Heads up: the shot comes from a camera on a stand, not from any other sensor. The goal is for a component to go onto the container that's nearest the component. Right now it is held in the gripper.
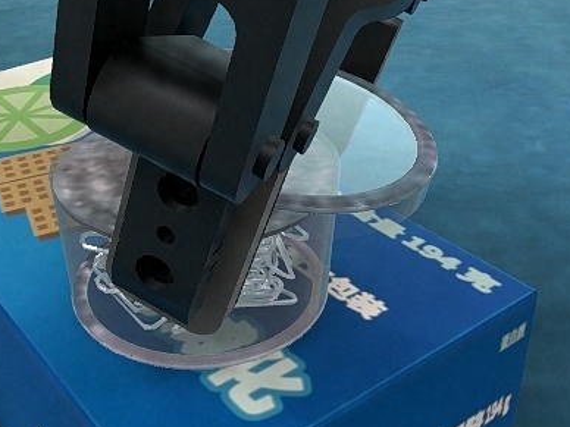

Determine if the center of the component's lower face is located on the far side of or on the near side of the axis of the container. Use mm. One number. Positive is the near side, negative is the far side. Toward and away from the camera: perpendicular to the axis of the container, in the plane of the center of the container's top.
6.4
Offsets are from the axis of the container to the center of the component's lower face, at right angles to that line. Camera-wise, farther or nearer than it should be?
Nearer
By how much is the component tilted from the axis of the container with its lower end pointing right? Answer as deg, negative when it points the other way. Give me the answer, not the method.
-10
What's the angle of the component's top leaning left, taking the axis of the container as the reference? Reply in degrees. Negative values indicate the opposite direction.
-10
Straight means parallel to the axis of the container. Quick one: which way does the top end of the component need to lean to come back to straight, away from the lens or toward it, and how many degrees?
Away from the lens, 3°
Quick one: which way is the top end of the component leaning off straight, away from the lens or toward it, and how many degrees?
Toward the lens, 3°
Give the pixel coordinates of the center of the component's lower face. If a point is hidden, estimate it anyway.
(270, 143)
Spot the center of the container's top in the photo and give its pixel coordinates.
(195, 166)
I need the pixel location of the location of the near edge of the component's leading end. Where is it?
(278, 236)
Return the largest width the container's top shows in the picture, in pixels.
293 px
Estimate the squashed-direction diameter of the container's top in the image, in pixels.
137 px
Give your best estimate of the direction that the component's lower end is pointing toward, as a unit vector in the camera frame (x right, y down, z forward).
[-0.15, 0.85, 0.50]
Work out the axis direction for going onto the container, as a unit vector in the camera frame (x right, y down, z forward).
[0.03, 0.89, 0.45]
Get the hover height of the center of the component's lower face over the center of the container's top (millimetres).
8.0 mm
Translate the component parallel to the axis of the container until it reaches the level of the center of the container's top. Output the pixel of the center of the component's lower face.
(270, 180)
